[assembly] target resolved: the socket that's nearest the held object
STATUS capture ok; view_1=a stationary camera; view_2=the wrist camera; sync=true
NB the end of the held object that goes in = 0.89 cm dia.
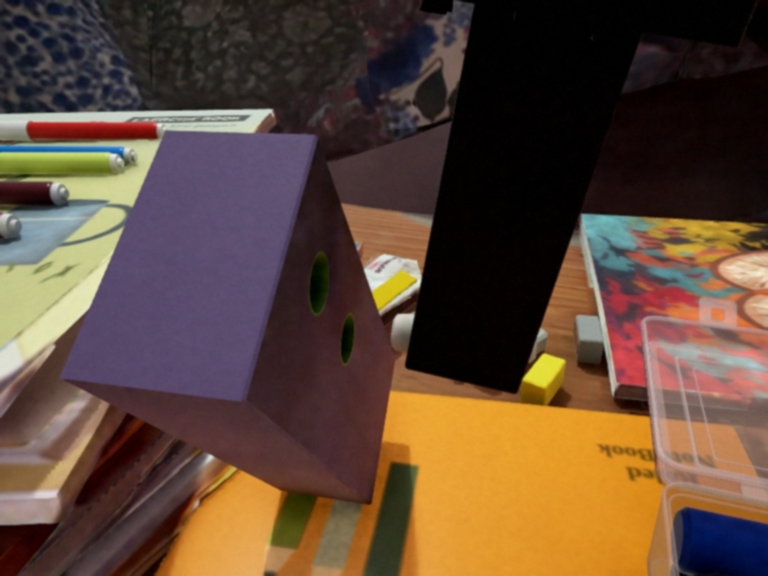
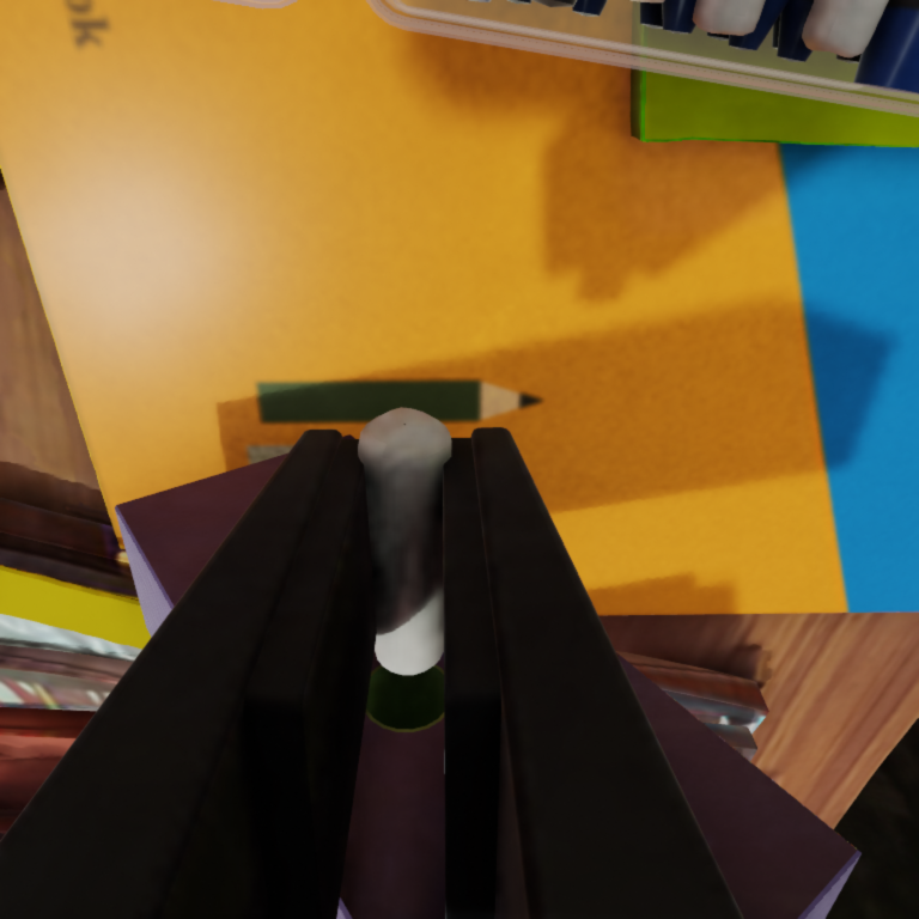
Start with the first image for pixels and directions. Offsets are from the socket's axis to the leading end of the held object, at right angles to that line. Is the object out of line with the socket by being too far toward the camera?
Yes
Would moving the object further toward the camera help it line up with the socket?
No
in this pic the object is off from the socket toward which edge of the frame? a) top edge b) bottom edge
a
